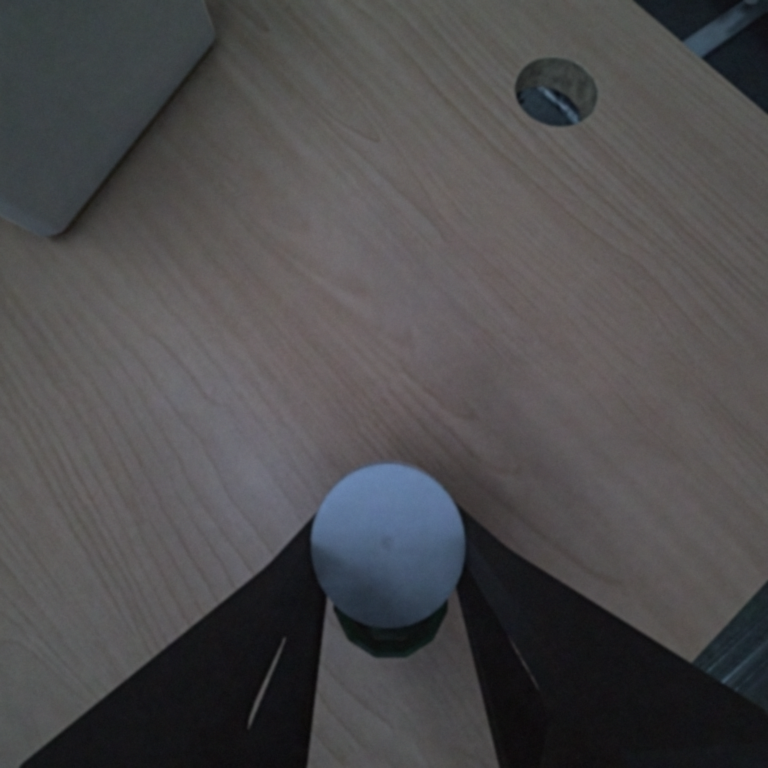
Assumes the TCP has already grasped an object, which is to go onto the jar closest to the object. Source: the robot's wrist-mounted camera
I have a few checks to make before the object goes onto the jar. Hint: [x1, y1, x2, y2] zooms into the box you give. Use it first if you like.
[140, 300, 540, 700]
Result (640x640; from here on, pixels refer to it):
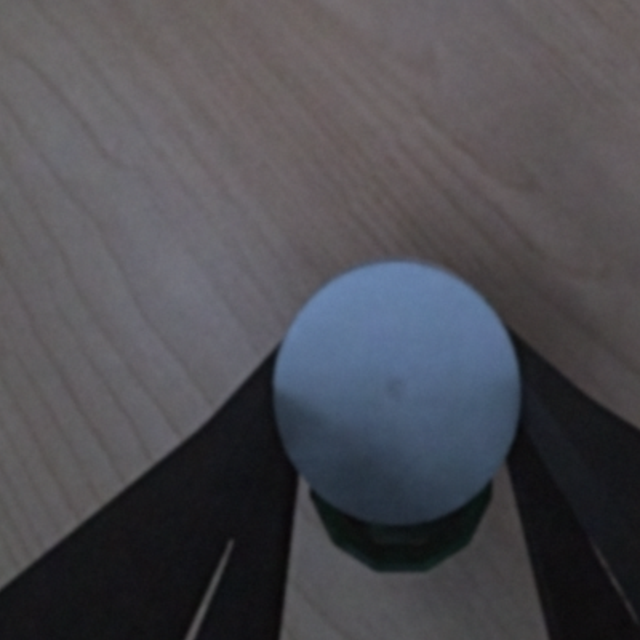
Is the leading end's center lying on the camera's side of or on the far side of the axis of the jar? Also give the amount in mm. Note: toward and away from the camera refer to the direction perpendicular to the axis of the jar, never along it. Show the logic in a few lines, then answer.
Leading end at (396,372), jar at (401,470)
Gap along the axis ≈ 7.2 mm
Pushed straight on, it lands at (395,361)
Its miss has a component of 109.1 px towards the camera
Scale that way ≈ 5.63 px/mm
Offset = 109.1 / 5.63 = 19.4 mm
=> 19.4 mm to the camera's side
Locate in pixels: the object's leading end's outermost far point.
(404,497)
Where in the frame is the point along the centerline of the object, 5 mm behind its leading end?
(396,380)
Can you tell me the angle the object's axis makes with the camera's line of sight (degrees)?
15
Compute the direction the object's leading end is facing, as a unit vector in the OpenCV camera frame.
[0.00, 0.16, 0.99]
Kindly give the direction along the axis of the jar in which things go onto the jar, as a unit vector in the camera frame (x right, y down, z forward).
[-0.01, 0.16, 0.99]
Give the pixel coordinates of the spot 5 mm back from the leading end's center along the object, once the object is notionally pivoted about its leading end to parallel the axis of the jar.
(397,380)
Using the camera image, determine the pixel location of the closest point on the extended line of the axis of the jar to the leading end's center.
(402,490)
